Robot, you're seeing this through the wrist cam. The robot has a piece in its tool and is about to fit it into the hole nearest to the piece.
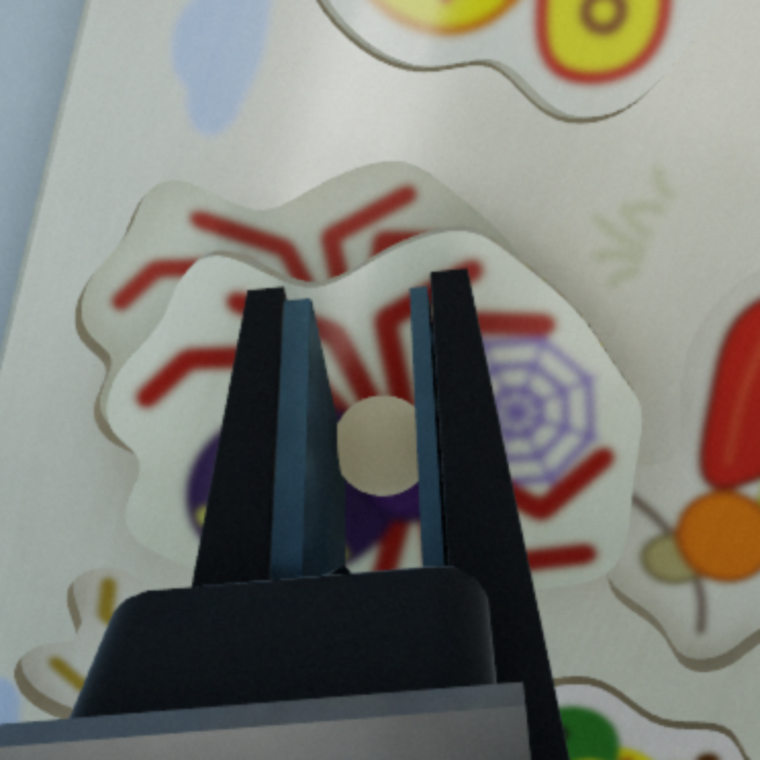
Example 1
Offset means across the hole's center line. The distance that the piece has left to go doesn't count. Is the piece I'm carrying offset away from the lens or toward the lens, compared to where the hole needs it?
It's offset away from the lens.

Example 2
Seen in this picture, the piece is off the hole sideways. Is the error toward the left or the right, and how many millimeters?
Toward the right, 10.1 mm

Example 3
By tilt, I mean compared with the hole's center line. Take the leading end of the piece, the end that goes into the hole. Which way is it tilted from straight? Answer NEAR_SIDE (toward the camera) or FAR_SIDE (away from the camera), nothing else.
FAR_SIDE

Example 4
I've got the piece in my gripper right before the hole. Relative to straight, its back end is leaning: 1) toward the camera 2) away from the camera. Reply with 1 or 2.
1

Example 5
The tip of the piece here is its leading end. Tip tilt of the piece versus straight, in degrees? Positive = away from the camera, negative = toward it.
+6°
